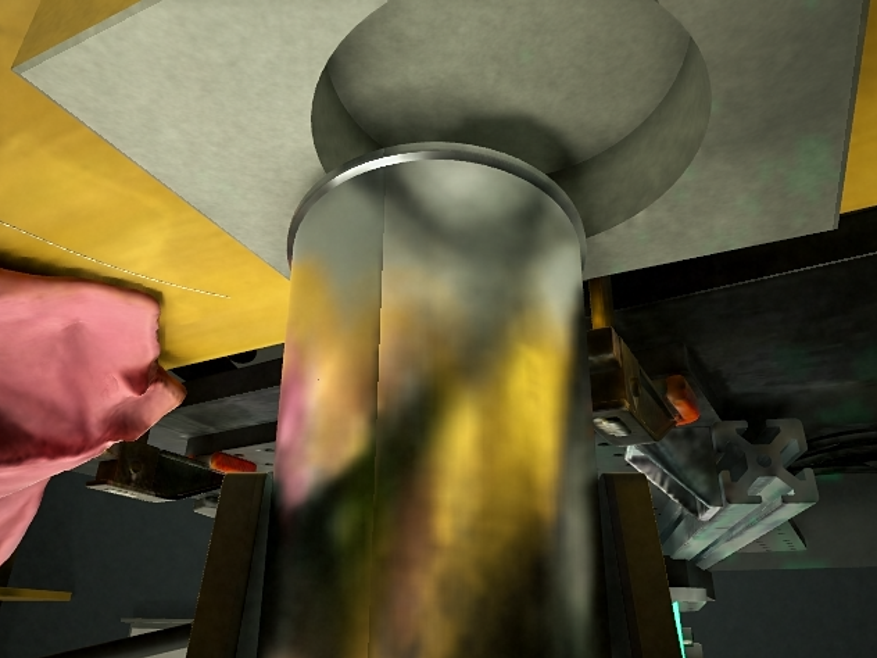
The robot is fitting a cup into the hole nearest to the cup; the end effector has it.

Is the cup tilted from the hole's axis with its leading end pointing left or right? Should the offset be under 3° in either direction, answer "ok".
ok
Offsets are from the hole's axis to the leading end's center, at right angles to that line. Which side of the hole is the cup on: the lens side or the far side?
the far side
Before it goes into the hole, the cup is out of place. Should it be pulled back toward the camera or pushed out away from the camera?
Pulled back
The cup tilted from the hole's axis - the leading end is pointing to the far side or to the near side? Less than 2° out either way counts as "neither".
Far side
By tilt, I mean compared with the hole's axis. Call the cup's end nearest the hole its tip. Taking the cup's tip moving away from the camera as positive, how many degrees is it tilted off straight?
9°
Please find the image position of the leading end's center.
[436, 262]
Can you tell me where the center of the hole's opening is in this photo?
[505, 147]
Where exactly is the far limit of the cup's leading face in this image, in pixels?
[441, 344]
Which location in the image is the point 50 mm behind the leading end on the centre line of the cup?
[434, 475]
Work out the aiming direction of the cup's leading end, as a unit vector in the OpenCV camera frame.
[0.01, -0.82, 0.58]
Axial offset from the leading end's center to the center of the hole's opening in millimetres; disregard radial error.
6.1 mm
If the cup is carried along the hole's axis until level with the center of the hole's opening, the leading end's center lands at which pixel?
[437, 239]
